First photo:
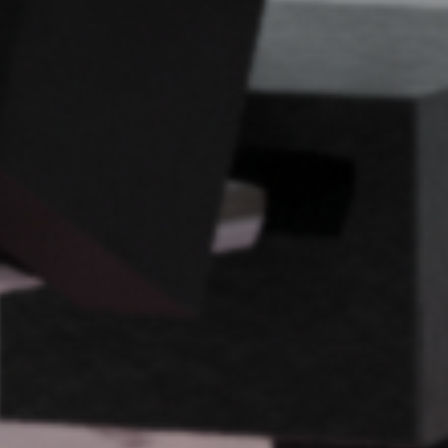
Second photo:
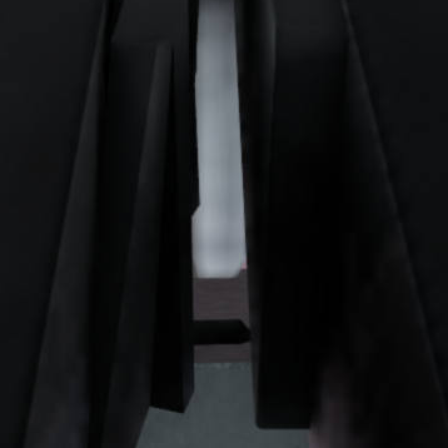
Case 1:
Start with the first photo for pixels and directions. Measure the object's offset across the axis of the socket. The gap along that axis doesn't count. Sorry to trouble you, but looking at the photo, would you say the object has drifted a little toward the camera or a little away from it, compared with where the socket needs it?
away

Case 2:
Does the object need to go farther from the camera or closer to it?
Closer to the camera, by 0.7 mm.

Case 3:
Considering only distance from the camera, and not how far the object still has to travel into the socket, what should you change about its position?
Move it closer to the camera

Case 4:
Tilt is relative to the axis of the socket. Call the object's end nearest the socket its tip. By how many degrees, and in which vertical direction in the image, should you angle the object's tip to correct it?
3.3° up

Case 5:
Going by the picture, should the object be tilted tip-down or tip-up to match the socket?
tip-up
